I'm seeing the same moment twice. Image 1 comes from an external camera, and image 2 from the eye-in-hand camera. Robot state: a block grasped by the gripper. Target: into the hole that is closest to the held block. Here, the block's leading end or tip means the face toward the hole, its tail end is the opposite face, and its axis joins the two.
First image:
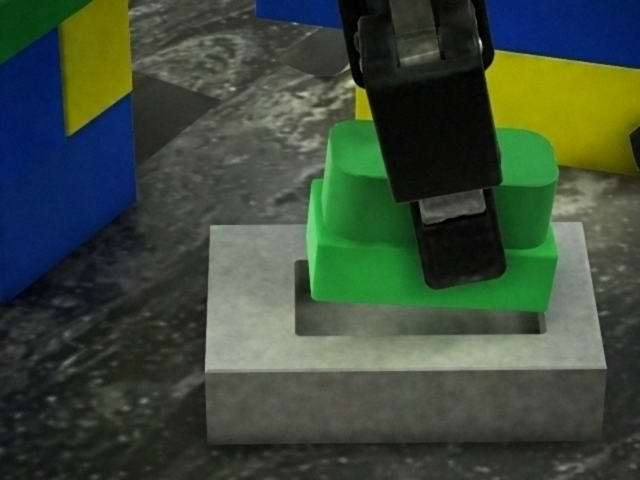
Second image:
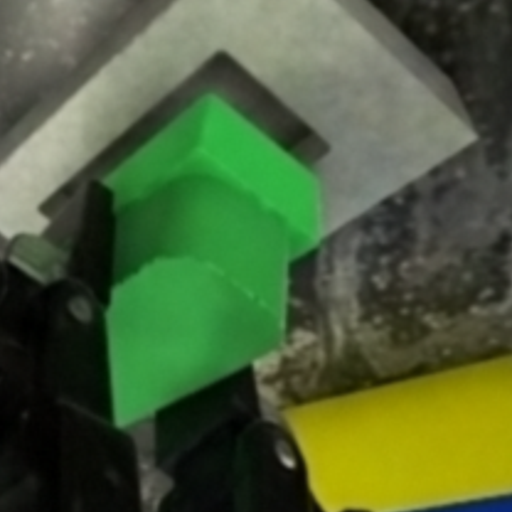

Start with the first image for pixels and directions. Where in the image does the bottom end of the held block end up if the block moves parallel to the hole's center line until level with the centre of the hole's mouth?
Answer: (424, 293)
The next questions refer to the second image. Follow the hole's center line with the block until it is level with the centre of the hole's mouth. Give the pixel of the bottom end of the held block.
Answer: (172, 188)
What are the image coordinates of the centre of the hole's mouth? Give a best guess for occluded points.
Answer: (174, 180)
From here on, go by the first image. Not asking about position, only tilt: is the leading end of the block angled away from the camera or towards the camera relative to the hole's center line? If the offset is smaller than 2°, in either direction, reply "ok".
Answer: ok
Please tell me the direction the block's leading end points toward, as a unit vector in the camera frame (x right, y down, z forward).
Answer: [-0.10, 0.82, 0.56]
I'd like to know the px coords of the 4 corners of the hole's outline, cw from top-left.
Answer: (294, 259), (536, 257), (547, 334), (295, 336)
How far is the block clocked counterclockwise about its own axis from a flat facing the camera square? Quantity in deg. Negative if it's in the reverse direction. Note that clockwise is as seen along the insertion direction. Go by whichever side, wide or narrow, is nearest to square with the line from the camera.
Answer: 10
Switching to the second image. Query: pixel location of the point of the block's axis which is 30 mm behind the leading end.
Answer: (143, 315)
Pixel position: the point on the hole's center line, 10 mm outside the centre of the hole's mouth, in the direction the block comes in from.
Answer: (169, 208)
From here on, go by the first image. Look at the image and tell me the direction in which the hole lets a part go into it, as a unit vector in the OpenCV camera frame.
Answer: [0.00, 0.82, 0.58]
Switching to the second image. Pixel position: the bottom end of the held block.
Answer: (169, 206)
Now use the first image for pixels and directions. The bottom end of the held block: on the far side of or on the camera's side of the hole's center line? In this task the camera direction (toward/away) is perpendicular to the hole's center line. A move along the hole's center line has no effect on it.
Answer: far side
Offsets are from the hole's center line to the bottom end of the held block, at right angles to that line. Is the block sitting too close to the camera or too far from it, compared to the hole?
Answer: Too far
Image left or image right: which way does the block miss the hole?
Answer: Image right
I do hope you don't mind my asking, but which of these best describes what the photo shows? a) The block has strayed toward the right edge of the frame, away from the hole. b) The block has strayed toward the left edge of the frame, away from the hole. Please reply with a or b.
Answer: a
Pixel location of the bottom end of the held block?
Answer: (425, 272)
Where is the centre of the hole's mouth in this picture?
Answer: (418, 296)
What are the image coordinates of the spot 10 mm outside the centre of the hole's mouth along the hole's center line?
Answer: (419, 266)
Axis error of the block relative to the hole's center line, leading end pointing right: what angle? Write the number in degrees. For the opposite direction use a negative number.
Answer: -6
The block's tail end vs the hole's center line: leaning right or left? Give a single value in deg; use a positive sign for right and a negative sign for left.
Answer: 6
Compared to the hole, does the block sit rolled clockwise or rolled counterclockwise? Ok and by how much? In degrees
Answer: counterclockwise, 2°
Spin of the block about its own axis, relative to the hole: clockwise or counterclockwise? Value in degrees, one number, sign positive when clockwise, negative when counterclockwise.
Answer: -2
